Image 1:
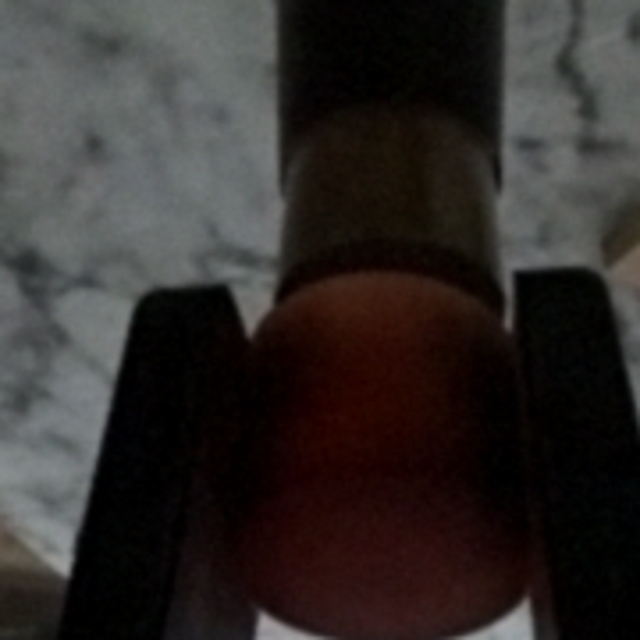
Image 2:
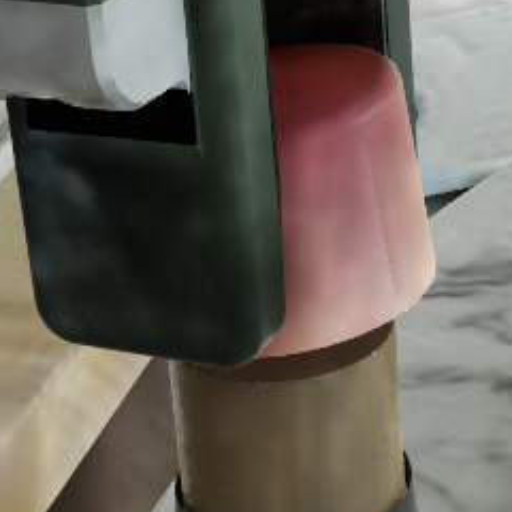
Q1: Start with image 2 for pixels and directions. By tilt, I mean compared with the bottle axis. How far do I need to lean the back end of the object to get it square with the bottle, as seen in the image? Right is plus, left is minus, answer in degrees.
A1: 8°
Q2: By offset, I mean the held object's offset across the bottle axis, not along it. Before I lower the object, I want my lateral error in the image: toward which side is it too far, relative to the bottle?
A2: The right.
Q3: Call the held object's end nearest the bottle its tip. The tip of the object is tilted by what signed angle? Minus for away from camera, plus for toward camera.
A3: +4°
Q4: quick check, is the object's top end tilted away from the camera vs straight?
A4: yes
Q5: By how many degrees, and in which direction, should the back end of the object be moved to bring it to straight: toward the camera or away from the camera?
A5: 4°, toward the camera
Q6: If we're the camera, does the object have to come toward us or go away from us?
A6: away from us
